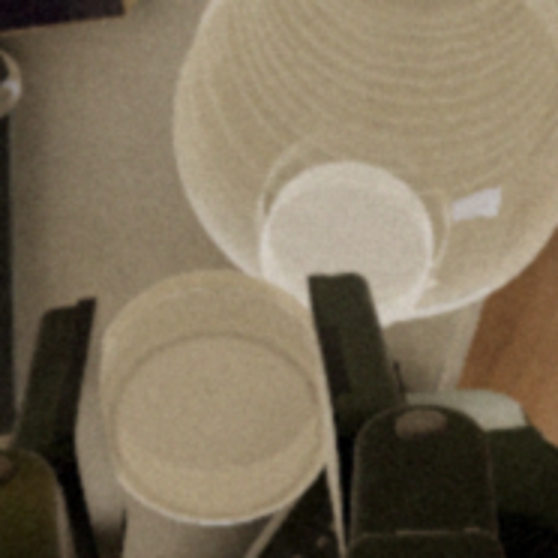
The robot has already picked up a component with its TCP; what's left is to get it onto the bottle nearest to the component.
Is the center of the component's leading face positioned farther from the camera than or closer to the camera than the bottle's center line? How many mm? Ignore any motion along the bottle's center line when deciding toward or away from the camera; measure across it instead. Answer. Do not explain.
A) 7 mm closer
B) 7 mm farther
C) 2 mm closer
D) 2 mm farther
B
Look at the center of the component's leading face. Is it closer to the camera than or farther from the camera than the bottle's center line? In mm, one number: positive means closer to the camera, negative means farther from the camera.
-7
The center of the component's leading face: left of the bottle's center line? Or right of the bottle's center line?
Left
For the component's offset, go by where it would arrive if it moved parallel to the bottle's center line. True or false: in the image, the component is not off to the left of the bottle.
False
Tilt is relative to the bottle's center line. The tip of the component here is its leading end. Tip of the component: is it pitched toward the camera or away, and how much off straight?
Away, 8.8°
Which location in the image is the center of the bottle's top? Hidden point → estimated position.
[344, 260]
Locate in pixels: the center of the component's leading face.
[215, 379]
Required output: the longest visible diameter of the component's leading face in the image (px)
238
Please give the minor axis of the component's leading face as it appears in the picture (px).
210
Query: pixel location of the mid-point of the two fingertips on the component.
[214, 362]
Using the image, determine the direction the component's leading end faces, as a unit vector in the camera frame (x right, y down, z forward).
[0.03, -0.49, 0.87]
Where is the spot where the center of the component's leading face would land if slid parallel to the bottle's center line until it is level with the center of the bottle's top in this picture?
[249, 281]
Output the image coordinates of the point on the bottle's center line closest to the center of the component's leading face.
[320, 357]
